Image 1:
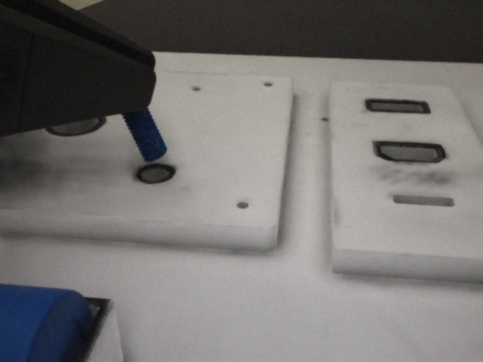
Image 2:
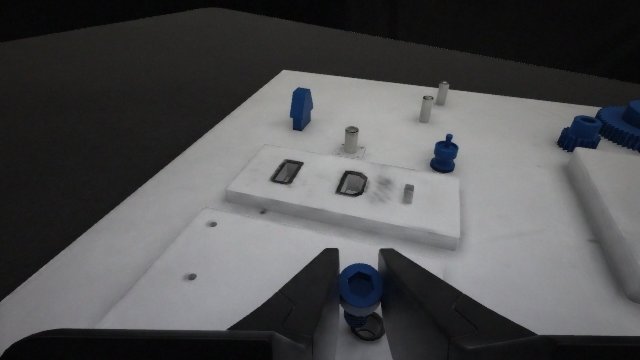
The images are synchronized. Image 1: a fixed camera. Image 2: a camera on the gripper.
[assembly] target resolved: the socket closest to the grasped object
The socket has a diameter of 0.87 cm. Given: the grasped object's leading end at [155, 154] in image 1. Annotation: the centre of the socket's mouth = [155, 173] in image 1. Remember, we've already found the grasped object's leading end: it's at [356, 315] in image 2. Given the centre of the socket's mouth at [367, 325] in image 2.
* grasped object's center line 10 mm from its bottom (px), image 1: [142, 127]
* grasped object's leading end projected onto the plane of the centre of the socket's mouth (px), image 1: [156, 166]
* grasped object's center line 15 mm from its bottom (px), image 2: [358, 300]
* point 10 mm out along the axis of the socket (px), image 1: [152, 145]
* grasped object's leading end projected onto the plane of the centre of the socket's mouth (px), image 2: [355, 323]
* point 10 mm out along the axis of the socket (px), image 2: [370, 306]
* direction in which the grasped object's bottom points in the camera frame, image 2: [0.03, 0.60, 0.80]
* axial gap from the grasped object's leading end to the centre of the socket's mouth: 4.4 mm
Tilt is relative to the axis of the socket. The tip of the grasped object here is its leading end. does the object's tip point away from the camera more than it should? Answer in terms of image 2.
yes
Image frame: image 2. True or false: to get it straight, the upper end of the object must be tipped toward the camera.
False
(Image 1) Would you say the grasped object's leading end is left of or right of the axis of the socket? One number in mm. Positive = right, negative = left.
0.7
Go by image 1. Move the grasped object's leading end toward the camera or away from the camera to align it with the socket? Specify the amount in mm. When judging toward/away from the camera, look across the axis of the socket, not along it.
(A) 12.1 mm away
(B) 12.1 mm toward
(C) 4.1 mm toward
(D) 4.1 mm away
C
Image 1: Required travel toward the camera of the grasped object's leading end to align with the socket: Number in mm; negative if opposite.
4.1
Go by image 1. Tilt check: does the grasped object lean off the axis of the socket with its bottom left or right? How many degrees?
18.6° right
